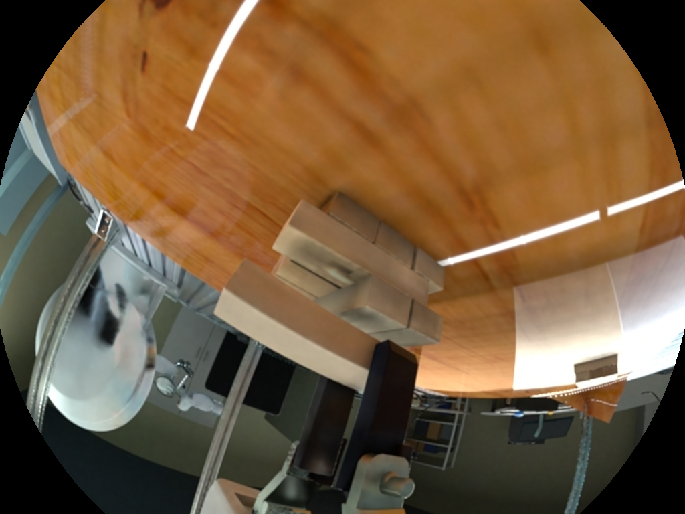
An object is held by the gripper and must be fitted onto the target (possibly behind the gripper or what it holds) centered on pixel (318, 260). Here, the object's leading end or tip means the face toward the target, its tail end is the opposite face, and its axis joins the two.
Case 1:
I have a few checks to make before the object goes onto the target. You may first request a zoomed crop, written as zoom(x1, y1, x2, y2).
zoom(150, 90, 440, 380)
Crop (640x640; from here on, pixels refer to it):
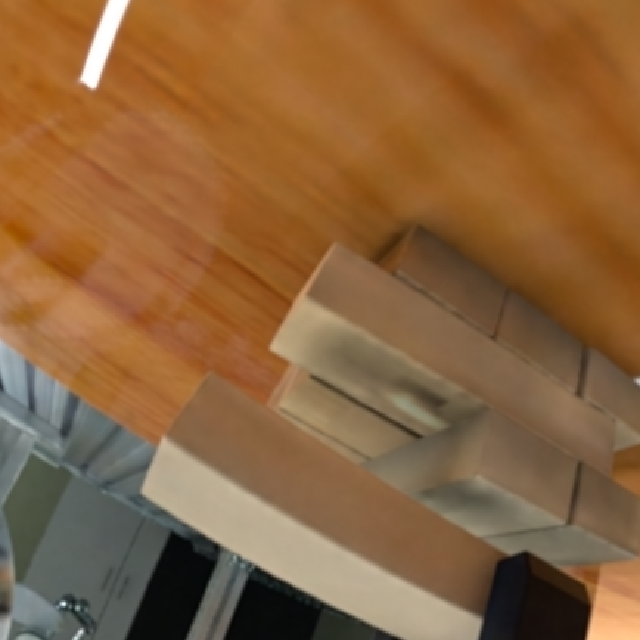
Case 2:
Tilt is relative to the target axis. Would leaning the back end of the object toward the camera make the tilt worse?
Yes
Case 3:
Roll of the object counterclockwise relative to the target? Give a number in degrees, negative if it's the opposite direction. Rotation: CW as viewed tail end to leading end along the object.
-1
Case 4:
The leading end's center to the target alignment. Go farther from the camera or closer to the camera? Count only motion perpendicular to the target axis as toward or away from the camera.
Closer
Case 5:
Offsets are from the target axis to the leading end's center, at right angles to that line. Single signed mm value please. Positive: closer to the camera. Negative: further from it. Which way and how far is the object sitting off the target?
-4
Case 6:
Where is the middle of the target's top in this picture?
(371,377)
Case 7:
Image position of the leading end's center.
(371,516)
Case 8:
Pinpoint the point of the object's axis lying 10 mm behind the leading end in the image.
(355,563)
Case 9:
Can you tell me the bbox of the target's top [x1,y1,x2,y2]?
[266, 294, 490, 438]
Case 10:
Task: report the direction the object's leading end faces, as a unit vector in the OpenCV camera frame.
[0.22, -0.65, 0.73]
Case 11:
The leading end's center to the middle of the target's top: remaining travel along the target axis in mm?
25 mm
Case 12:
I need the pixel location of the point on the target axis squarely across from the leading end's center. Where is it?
(325,492)
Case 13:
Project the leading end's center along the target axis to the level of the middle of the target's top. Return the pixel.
(411,402)
